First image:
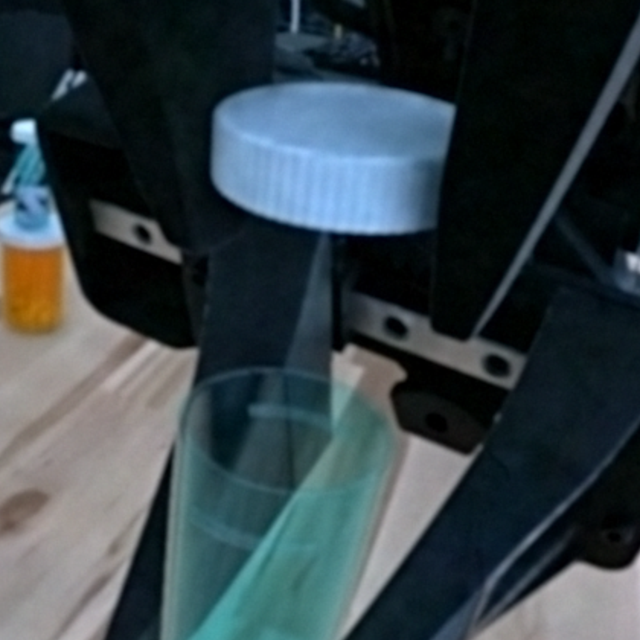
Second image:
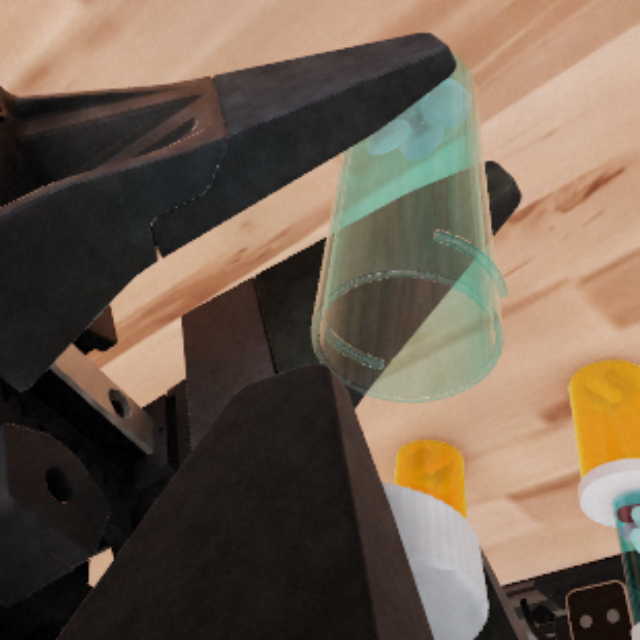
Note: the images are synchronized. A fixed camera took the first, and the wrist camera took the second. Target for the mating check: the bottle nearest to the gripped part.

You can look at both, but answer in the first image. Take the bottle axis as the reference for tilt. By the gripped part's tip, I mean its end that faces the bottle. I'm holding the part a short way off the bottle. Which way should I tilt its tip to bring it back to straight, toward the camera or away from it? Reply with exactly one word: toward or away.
toward
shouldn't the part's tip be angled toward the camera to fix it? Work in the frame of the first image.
yes
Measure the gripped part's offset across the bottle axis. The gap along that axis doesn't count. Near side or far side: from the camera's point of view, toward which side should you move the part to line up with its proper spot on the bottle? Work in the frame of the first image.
Near side
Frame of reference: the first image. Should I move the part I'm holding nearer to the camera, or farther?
I should move it nearer.
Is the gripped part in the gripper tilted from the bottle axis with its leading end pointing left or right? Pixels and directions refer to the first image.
right
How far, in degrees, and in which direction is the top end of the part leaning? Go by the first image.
5° to the left
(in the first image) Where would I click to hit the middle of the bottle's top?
(288, 422)
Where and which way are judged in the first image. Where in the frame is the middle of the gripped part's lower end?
(347, 179)
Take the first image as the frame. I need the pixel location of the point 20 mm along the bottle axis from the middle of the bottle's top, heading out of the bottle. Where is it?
(321, 244)
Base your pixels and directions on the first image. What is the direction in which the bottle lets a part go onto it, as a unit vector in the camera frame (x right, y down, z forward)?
[-0.14, 0.91, 0.39]
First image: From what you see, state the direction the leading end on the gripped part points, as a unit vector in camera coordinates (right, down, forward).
[-0.04, 0.89, 0.45]
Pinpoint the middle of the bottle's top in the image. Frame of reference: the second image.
(405, 343)
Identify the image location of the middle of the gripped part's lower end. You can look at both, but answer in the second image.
(344, 553)
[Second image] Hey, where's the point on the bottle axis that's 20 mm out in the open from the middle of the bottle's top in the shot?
(398, 491)
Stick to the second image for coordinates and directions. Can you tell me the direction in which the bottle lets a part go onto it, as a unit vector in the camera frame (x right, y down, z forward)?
[0.13, -0.64, 0.76]
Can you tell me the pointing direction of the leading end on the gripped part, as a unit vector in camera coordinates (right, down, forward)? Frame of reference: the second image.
[0.01, -0.64, 0.77]
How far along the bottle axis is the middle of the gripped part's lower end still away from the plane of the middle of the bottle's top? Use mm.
25 mm
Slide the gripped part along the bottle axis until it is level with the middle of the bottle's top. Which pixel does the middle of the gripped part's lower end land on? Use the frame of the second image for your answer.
(363, 365)
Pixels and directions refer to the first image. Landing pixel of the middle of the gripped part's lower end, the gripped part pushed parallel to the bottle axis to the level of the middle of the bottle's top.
(306, 392)
